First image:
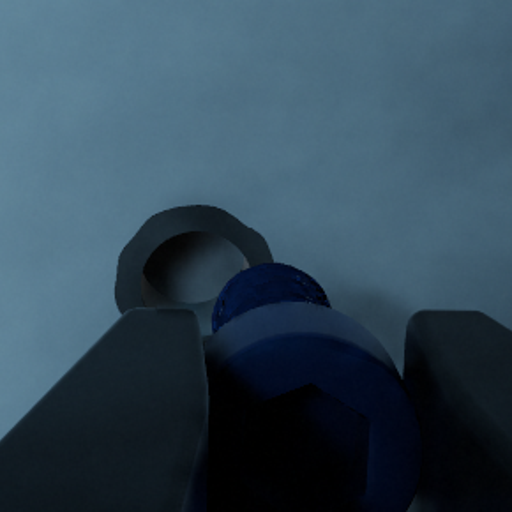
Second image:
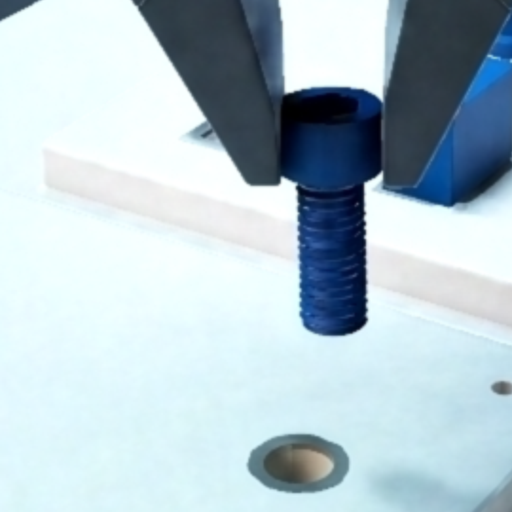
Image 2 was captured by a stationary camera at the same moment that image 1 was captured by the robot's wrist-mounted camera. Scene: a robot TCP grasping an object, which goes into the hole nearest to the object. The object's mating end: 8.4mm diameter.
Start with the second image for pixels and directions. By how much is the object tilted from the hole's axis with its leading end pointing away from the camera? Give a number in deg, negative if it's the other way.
-4.5

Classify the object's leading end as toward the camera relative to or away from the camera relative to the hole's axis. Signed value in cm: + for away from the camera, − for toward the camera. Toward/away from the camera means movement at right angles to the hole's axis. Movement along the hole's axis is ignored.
0.3

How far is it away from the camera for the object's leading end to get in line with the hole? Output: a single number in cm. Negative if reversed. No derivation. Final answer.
-0.3

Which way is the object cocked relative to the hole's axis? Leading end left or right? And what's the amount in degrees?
0.9 degrees right
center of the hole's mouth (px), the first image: (196, 286)
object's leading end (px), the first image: (271, 320)
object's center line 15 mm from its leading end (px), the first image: (288, 378)
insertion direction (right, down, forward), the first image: [0.01, -0.14, 0.99]
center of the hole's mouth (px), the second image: (298, 463)
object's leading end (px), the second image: (333, 321)
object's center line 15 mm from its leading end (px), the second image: (331, 207)
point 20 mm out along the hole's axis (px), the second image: (297, 325)
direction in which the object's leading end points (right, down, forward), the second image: [0.02, 0.90, 0.43]
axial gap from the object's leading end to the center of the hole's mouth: 1.9 cm
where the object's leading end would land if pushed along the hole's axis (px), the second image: (333, 449)
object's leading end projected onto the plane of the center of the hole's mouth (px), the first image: (251, 246)

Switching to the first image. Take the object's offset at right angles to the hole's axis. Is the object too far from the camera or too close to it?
Too close to the camera, by 2 mm.
